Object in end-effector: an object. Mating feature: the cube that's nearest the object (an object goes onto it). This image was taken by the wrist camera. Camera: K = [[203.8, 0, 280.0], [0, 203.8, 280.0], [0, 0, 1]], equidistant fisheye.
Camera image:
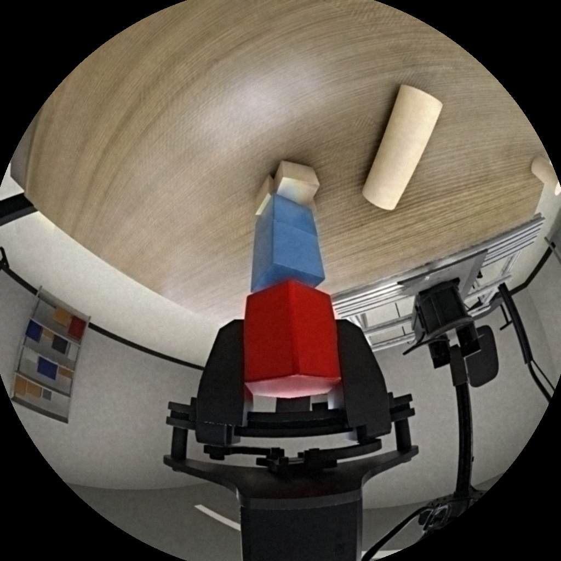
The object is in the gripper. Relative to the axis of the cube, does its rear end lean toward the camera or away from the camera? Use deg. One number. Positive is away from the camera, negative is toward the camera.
-7
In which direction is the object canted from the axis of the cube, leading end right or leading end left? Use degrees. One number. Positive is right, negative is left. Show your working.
Leading end at (288, 308)
30 mm back along its center line: (290, 366)
If it were straight, that would be at (291, 368)
The difference has a component of 0.4 px left
At about 2.31 px/mm, that's 0.4 / 2.31 = 0.2 mm
Its rear end leans asin(0.2 / 30) = 0° that way
So: 0
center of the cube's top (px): (286, 286)
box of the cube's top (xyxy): [249, 262, 326, 304]
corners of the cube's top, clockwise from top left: (272, 262), (326, 279), (297, 304), (249, 293)
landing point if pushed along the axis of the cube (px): (287, 288)
